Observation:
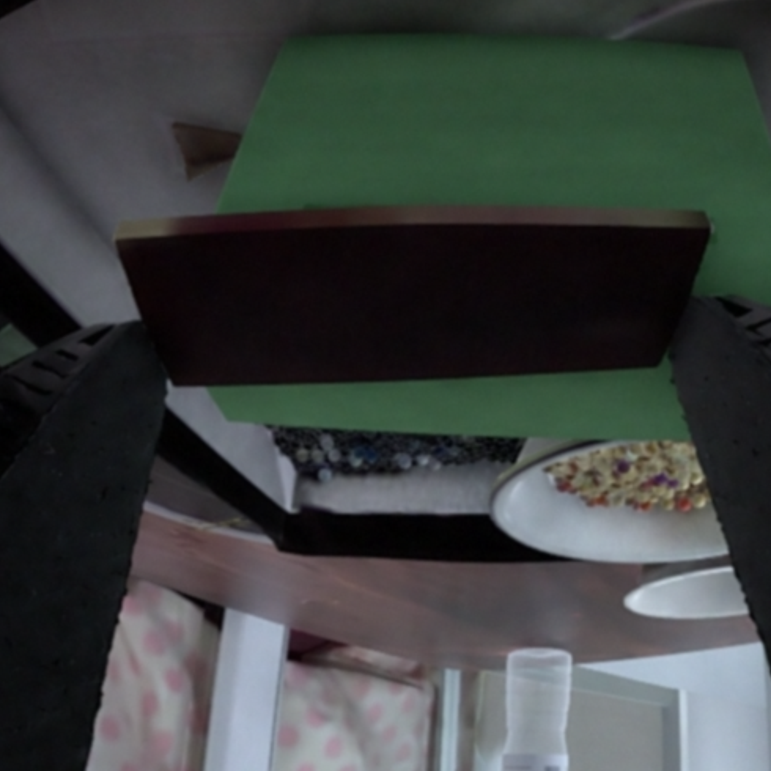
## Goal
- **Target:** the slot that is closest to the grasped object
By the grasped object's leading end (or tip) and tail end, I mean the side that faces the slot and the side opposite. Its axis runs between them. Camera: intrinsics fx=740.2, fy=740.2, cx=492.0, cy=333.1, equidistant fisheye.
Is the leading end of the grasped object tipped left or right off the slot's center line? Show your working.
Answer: Leading end at [413, 375]
20 mm back along its center line: [409, 247]
If it were straight, that would be at [394, 266]
The difference has a component of 14.7 px right
At about 10.47 px/mm, that's 14.7 / 10.47 = 1.4 mm
Its tail end leans asin(1.4 / 20) = 4° that way, so its leading end points left
So: left
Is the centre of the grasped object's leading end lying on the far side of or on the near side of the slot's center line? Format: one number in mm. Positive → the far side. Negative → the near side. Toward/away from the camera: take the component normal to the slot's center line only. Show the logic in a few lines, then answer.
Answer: Leading end at [413, 375], slot at [507, 220]
Gap along the axis ≈ 6.0 mm
Pushed straight in, it lands at [418, 400]
Its miss has a component of 173.9 px to the near side
Scale that way ≈ 6.04 px/mm
Offset = 173.9 / 6.04 = 28.8 mm
So: -28.8
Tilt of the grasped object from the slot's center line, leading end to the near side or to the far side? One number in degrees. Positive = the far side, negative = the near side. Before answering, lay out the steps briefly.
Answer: Leading end at [413, 375]
20 mm back along its center line: [409, 247]
If it were straight, that would be at [394, 266]
The difference has a component of 19.9 px to the far side
At about 8.06 px/mm, that's 19.9 / 8.06 = 2.5 mm
Its tail end leans asin(2.5 / 20) = 7° that way, so its leading end points to the near side
So: -7
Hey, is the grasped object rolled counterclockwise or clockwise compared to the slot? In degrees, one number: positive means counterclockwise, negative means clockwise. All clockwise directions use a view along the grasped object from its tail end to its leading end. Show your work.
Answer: Across its leading end, its midline runs from [175, 380] to [653, 367]
Matched to the slot, that would run from [182, 356] to [658, 391]
So it's rolled about 7° counterclockwise
So: +7
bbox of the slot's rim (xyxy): [296, 203, 718, 244]
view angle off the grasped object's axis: 38°
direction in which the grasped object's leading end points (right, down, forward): [-0.06, 0.66, 0.75]
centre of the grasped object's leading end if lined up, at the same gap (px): [508, 192]
